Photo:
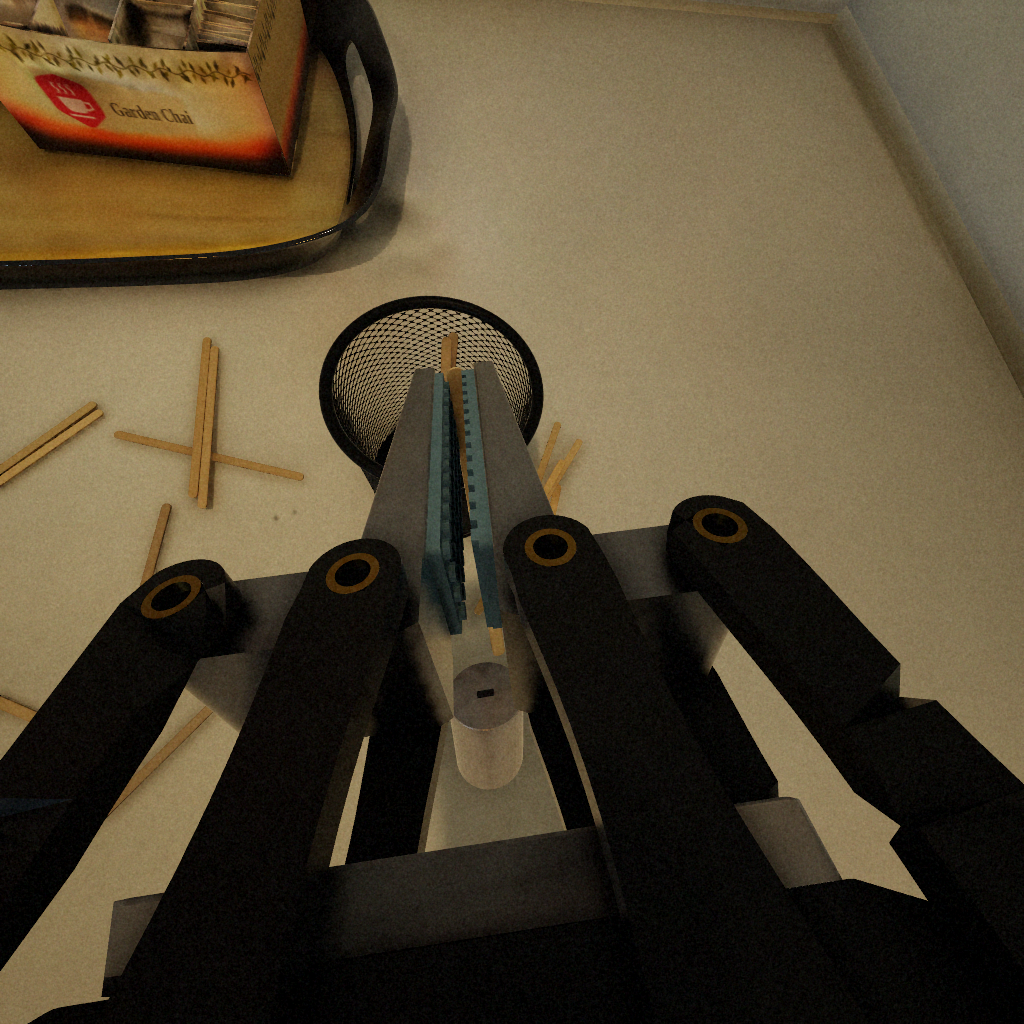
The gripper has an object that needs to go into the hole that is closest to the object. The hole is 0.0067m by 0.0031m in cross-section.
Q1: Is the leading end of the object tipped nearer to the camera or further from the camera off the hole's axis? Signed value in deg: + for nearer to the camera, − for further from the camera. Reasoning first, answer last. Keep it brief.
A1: Leading end at (499, 654)
50 mm back along its center line: (483, 555)
If it were straight, that would be at (495, 553)
The difference has a component of 1.4 px nearer to the camera
At about 1.95 px/mm, that's 1.4 / 1.95 = 0.7 mm
Its tail end leans asin(0.7 / 50) = 1° that way, so its leading end points further from the camera
Answer: -1

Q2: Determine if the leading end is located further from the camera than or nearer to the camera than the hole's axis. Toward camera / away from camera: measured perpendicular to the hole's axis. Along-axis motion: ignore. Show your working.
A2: Leading end at (499, 654), hole at (485, 693)
Gap along the axis ≈ 12.5 mm
Pushed straight in, it lands at (499, 674)
Its miss has a component of 17.4 px further from the camera
Scale that way ≈ 2.22 px/mm
Offset = 17.4 / 2.22 = 7.8 mm
Answer: further

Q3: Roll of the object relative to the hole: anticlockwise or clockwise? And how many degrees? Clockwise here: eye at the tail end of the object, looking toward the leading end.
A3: anticlockwise, 6 degrees

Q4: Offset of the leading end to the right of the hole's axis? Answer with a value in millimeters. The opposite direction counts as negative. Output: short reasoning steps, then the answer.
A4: Leading end at (499, 654), hole at (485, 693)
Gap along the axis ≈ 12.5 mm
Pushed straight in, it lands at (499, 674)
Its miss has a component of 15.4 px to the right
Scale that way ≈ 2.54 px/mm
Offset = 15.4 / 2.54 = 6.1 mm
Answer: 6.1

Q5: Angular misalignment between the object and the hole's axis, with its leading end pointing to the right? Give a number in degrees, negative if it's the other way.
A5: 4
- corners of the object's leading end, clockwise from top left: (493, 654), (504, 651), (505, 654), (493, 657)
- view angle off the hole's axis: 34 degrees
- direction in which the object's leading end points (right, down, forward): [0.08, 0.82, 0.56]
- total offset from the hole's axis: 9.9 mm
